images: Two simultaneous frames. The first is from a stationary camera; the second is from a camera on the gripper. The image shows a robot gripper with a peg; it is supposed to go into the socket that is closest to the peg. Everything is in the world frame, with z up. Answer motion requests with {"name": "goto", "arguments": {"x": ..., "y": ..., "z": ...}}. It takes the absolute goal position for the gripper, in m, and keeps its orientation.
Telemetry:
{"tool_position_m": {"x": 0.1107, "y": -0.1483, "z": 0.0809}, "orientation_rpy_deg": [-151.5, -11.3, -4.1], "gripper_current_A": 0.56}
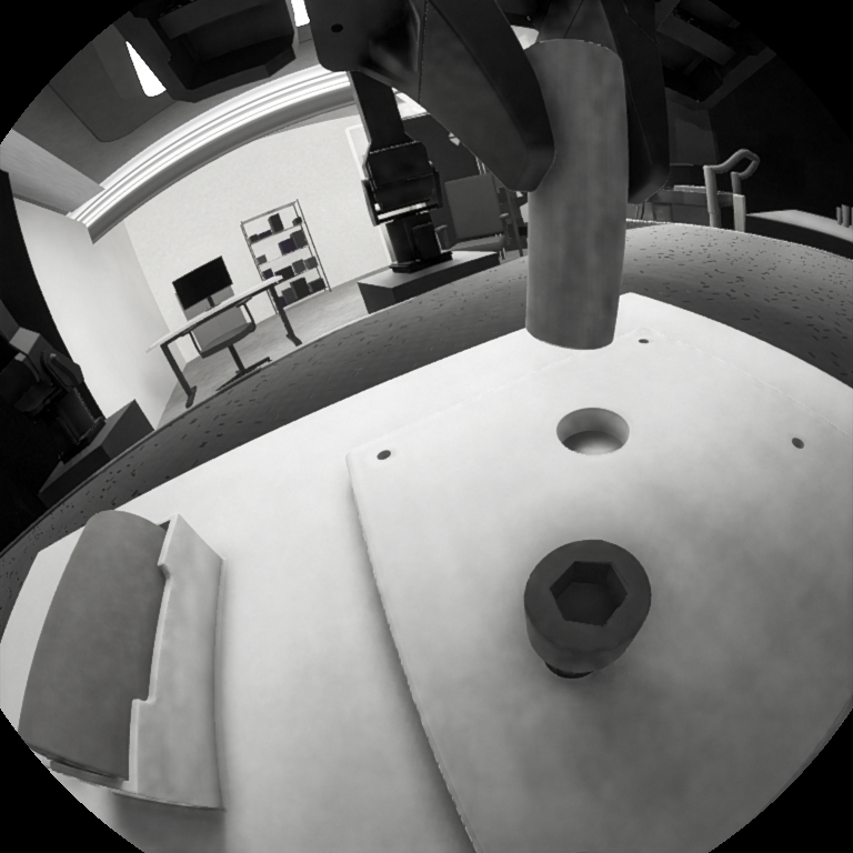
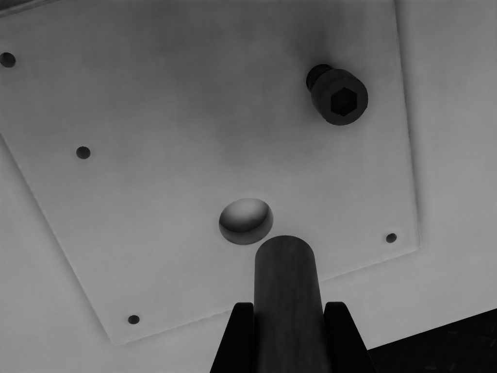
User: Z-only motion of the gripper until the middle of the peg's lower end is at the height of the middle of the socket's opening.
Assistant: {"name": "goto", "arguments": {"x": 0.1107, "y": -0.1483, "z": 0.0551}}
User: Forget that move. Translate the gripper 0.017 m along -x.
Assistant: {"name": "goto", "arguments": {"x": 0.0937, "y": -0.1483, "z": 0.0809}}
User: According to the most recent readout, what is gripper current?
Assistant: 0.56 A
